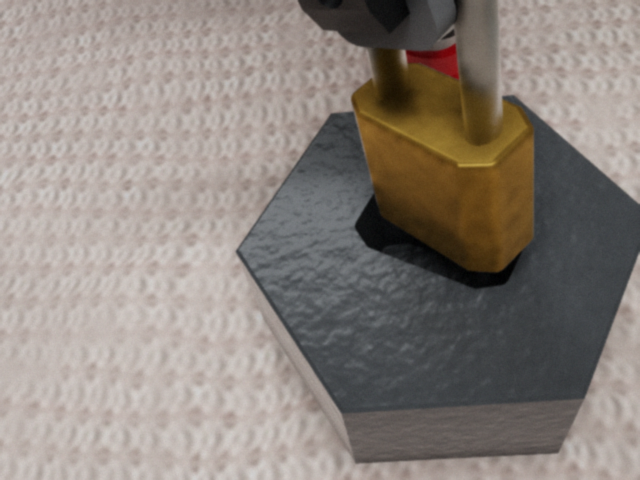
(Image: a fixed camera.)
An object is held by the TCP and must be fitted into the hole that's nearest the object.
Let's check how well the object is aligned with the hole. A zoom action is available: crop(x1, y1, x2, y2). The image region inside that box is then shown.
crop(240, 0, 590, 350)
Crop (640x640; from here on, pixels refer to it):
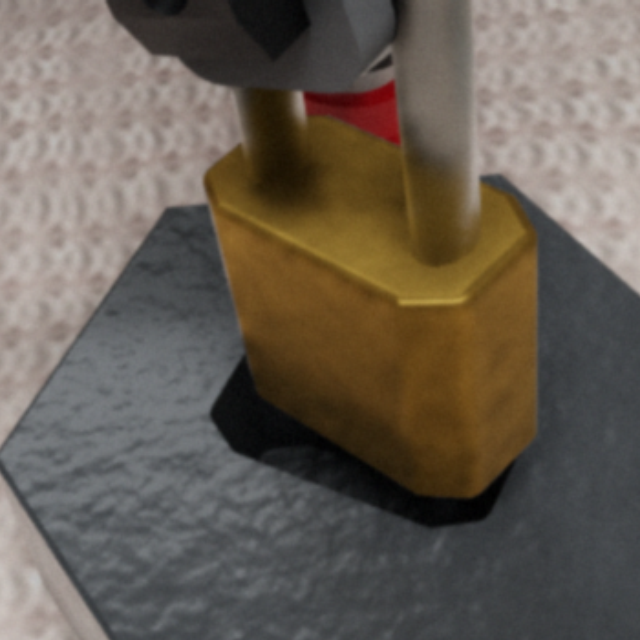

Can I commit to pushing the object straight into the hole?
No. Tilt the object's back end 6° to the right and 5° nearer to the camera, pivoting on its leading end. Turn it 17° anticlockwise, as seen from its back end. Move the object 2.7 mm to the left and 1.5 mm further from the camera. Then push it straight in.
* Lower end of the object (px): (385, 398)
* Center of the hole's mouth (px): (362, 425)
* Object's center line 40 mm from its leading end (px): (350, 132)
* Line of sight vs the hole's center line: 34°
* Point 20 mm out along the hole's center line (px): (364, 326)
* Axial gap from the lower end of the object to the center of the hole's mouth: 8.1 mm
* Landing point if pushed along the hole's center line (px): (384, 436)
